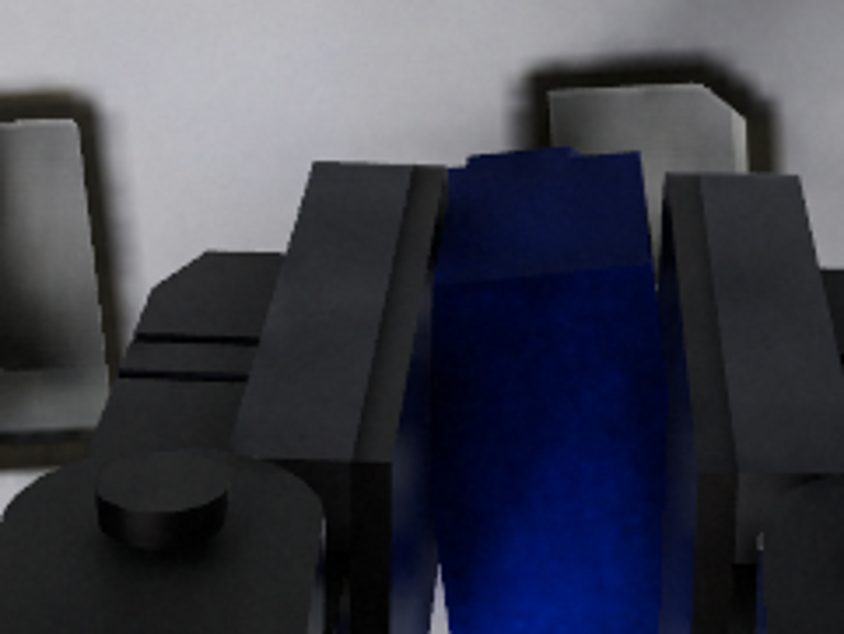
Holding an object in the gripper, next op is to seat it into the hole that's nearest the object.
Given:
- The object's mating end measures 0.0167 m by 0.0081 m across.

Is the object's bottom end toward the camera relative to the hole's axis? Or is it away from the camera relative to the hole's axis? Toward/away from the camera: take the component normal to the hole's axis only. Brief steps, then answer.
Leading end at (552, 287), hole at (656, 247)
Gap along the axis ≈ 6.6 mm
Pushed straight in, it lands at (551, 244)
Its miss has a component of 10.3 px toward the camera
Scale that way ≈ 15.99 px/mm
Offset = 10.3 / 15.99 = 0.6 mm
Answer: Toward
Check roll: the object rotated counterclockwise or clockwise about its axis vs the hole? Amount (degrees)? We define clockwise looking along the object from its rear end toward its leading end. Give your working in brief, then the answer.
Across its leading end, its midline runs from (482, 294) to (622, 280)
Matched to the hole, that would run from (482, 292) to (622, 283)
So it's rolled about 3° counterclockwise
Answer: Counterclockwise, 3°
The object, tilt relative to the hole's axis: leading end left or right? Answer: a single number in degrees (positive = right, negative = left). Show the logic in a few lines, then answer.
Leading end at (552, 287)
20 mm back along its center line: (553, 431)
If it were straight, that would be at (556, 440)
The difference has a component of 2.8 px left
At about 19.97 px/mm, that's 2.8 / 19.97 = 0.1 mm
Its rear end leans asin(0.1 / 20) = 0° that way
Answer: 0
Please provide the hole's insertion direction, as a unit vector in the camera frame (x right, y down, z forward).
[-0.01, -0.29, 0.96]
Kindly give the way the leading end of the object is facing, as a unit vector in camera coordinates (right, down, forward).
[0.00, -0.27, 0.96]
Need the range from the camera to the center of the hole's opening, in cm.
18.1 cm
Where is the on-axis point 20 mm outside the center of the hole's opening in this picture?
(672, 389)
